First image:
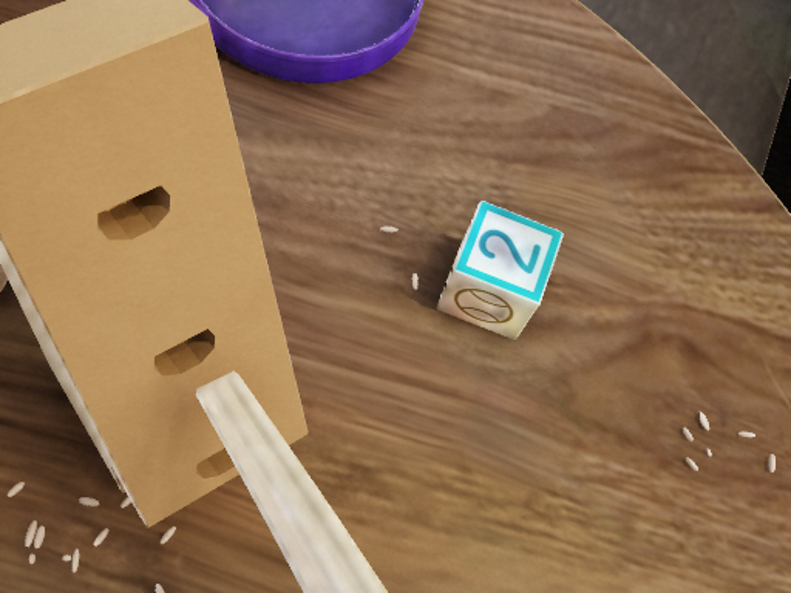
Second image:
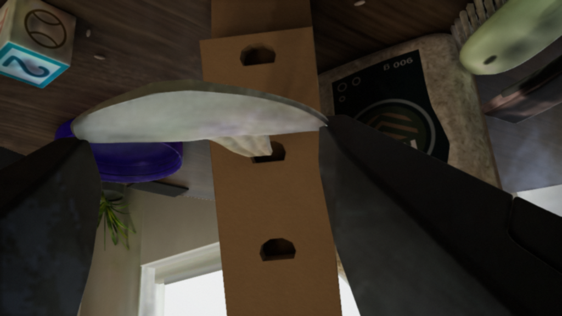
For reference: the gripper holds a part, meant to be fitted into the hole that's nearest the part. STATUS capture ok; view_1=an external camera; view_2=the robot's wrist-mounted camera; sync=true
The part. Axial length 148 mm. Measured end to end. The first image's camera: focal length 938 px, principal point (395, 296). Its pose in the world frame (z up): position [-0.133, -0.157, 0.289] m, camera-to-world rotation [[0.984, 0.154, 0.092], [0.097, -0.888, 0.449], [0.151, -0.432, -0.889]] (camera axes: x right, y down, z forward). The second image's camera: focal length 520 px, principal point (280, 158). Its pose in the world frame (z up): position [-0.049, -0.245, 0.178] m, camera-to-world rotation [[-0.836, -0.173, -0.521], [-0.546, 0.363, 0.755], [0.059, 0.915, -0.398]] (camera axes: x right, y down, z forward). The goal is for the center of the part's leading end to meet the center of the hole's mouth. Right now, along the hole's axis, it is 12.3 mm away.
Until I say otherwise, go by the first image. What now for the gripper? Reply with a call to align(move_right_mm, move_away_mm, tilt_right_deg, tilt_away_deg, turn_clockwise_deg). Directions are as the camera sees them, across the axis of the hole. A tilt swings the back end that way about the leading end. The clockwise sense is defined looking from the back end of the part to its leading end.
align(-1.7, 0.0, 3, -1, 0)
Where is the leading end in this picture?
(217, 384)
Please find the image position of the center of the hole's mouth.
(186, 355)
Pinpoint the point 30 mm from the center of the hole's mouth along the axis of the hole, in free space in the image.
(249, 442)
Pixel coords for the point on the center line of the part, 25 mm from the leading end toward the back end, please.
(267, 465)
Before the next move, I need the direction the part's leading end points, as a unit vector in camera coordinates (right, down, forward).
[-0.52, -0.60, 0.61]
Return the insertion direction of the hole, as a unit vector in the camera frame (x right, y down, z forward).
[-0.57, -0.55, 0.61]
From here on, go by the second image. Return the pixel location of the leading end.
(259, 151)
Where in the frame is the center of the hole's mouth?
(267, 151)
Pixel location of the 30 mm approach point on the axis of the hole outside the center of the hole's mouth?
(258, 149)
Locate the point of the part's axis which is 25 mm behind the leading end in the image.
(255, 148)
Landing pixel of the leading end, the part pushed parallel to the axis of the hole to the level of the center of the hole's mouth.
(263, 152)
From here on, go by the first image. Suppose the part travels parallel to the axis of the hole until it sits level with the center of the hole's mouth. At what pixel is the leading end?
(192, 351)
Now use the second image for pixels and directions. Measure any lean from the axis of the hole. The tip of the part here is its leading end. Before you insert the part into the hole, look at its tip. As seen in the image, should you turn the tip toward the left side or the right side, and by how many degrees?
The right side, 3 degrees
